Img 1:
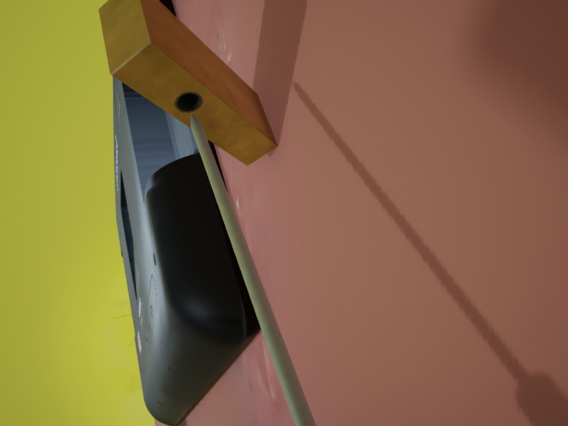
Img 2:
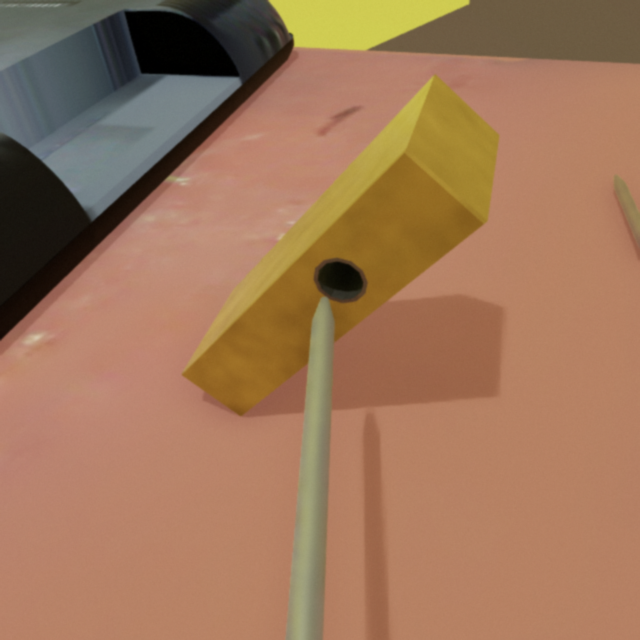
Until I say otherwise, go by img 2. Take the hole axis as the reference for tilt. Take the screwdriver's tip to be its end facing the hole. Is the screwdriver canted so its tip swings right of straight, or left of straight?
Left
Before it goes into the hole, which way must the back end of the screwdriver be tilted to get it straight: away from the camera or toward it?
The back end must be tilted 7° away from the camera.
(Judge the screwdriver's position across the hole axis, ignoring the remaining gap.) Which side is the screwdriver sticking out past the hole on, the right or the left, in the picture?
left
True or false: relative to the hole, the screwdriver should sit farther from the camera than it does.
False
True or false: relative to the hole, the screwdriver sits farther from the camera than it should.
True
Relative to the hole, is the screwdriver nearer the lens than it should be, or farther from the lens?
Farther
